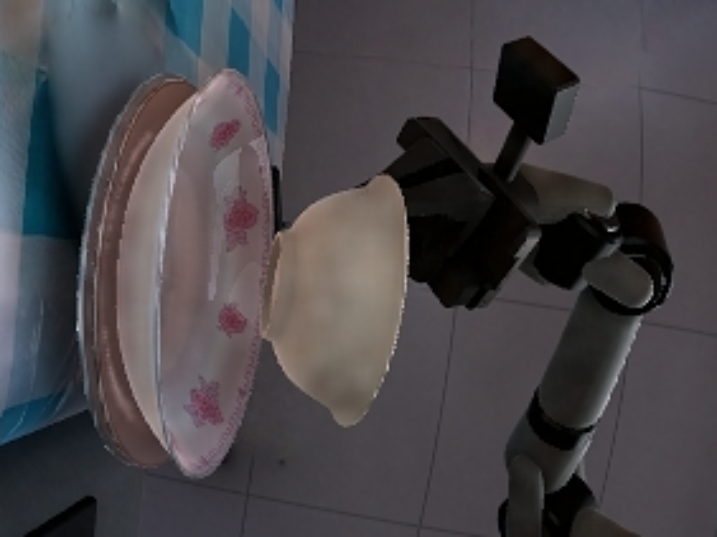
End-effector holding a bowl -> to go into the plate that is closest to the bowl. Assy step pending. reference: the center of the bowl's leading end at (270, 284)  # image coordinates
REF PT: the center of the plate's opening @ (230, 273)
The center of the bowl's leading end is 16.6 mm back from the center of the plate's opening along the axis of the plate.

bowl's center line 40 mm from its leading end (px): (356, 299)
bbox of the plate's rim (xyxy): [158, 74, 272, 467]
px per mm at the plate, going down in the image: 2.3
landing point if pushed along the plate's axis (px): (235, 280)
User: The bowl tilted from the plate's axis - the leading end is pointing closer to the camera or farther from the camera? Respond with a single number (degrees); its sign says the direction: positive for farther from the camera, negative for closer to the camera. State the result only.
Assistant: -19
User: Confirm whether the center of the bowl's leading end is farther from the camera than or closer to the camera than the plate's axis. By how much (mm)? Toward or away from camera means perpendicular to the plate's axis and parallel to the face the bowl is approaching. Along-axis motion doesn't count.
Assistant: Can't tell exactly from this view: somewhere between 6.0 mm farther and 25.0 mm farther. A closer look or another angle would help.
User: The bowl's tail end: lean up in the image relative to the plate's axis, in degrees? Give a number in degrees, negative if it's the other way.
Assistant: -3
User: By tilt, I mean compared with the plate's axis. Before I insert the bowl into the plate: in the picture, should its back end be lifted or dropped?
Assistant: Lifted
